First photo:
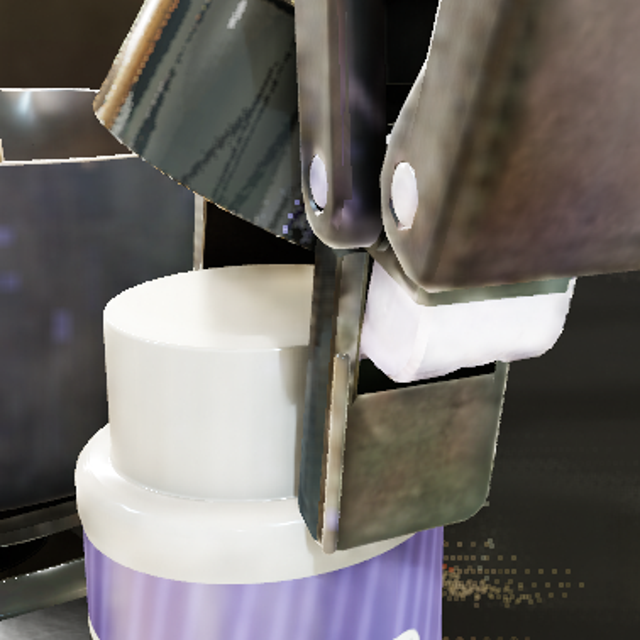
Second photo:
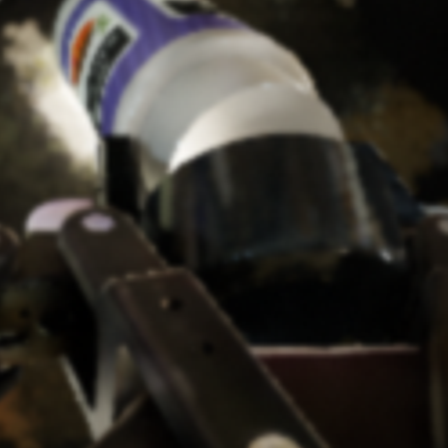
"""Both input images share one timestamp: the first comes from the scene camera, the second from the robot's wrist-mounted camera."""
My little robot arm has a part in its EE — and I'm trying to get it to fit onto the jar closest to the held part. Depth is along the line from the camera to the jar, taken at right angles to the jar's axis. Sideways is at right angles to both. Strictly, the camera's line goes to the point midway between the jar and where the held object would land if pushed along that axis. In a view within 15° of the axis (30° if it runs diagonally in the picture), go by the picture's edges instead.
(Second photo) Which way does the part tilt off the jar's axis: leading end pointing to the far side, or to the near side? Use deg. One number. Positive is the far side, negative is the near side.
-13
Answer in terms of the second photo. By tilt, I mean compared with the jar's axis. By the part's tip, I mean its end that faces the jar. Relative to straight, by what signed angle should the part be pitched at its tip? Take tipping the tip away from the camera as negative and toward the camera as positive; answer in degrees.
-13°
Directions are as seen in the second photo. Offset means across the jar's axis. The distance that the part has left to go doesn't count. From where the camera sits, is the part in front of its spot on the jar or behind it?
in front
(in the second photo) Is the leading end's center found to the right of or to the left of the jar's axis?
Left
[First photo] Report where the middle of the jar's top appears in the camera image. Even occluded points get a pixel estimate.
(266, 300)
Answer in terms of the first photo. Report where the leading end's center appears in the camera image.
(275, 188)
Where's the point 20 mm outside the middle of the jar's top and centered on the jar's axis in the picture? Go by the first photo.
(262, 146)
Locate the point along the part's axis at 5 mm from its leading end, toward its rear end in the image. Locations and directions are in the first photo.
(294, 152)
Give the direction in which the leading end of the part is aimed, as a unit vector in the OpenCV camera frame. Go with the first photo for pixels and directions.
[-0.49, 0.86, 0.11]
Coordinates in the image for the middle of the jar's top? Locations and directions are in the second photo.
(259, 179)
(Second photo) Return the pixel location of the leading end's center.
(266, 217)
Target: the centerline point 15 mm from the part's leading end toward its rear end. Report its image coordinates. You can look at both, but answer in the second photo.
(278, 290)
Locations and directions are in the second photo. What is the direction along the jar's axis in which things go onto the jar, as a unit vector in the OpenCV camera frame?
[-0.18, -0.40, 0.90]
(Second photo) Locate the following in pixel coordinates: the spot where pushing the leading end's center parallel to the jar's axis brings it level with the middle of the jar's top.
(235, 180)
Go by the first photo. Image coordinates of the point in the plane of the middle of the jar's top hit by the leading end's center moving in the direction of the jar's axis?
(277, 310)
